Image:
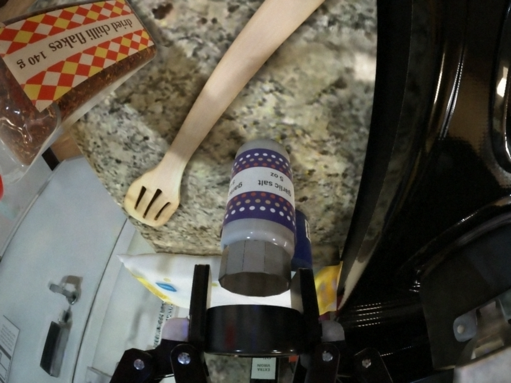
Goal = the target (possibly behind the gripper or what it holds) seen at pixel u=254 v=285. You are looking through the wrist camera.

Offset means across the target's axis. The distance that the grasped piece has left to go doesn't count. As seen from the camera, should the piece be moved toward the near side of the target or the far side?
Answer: far
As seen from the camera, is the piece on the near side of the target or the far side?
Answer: near
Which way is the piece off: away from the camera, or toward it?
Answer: toward
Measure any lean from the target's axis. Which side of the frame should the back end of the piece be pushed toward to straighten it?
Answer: Left
